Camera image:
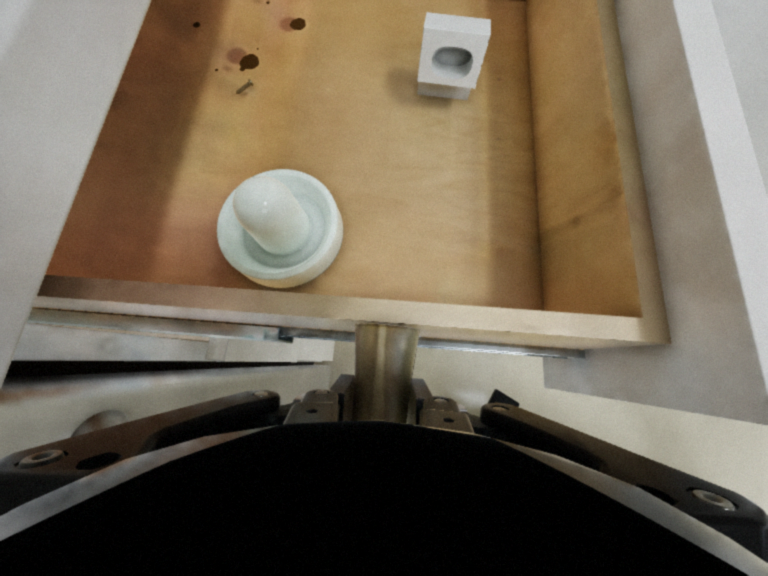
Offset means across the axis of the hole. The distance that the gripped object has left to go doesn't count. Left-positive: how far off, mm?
16.5 mm
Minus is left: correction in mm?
16.5 mm
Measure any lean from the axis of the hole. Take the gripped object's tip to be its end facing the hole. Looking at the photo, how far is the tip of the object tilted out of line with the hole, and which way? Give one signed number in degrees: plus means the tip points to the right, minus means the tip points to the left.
-4°
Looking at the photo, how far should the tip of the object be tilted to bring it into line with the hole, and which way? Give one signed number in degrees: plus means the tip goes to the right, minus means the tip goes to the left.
4°
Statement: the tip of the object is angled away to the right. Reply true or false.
false
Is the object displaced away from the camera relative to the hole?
Yes
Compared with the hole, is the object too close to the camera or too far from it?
Too far
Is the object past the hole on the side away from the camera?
Yes
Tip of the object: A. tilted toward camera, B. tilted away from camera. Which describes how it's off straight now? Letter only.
A
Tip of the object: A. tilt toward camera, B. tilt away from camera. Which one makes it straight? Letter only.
B
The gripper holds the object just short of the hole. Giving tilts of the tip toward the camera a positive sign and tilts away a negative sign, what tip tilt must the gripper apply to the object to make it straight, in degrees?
-13°
